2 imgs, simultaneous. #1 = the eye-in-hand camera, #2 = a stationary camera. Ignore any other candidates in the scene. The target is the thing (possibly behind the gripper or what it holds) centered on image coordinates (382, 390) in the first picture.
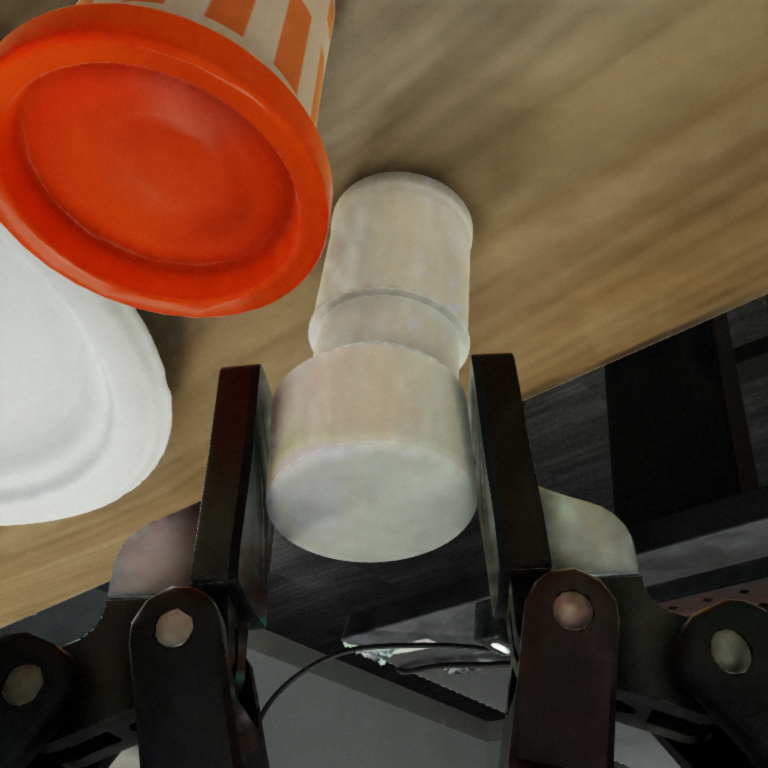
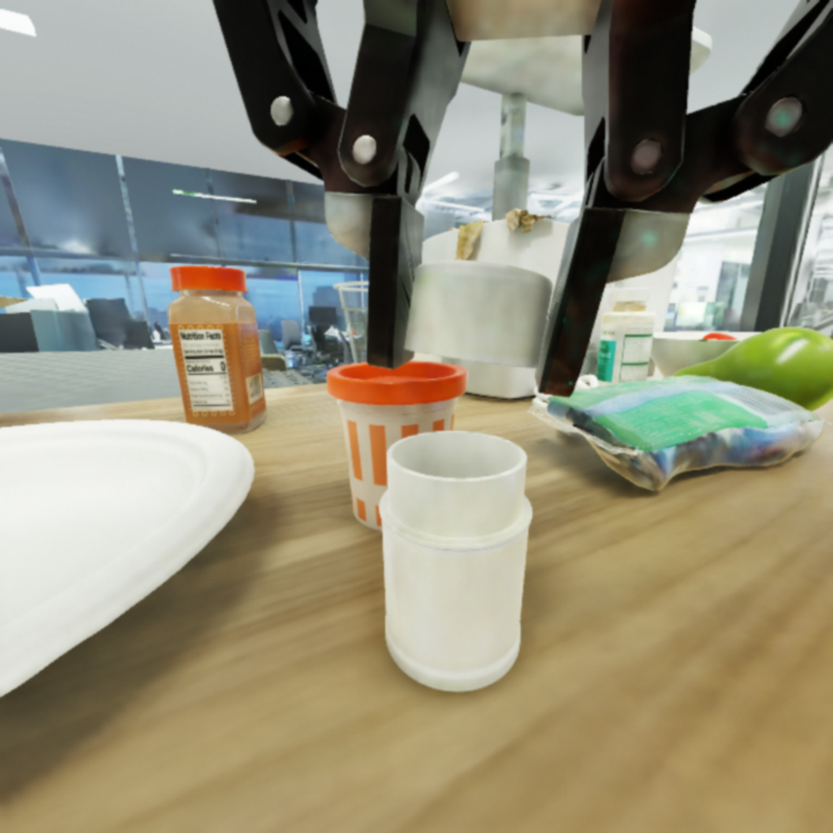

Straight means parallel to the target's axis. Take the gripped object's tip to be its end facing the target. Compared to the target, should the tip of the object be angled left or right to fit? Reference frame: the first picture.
Right.
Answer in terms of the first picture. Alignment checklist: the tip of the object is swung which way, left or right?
left
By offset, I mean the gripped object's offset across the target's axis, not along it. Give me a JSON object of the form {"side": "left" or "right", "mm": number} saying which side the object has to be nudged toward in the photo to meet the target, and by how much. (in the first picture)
{"side": "right", "mm": 1.8}
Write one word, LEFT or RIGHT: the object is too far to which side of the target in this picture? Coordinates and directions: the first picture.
LEFT
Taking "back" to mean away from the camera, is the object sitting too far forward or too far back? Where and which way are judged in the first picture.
too far forward
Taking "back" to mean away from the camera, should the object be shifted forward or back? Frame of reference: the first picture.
back
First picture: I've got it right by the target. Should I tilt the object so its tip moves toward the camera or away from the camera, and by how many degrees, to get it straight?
Tip toward the camera, 6.3°
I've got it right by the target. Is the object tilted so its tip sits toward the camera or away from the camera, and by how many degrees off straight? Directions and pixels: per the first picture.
Tip away from the camera, 6.3°
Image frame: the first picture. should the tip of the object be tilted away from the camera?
no
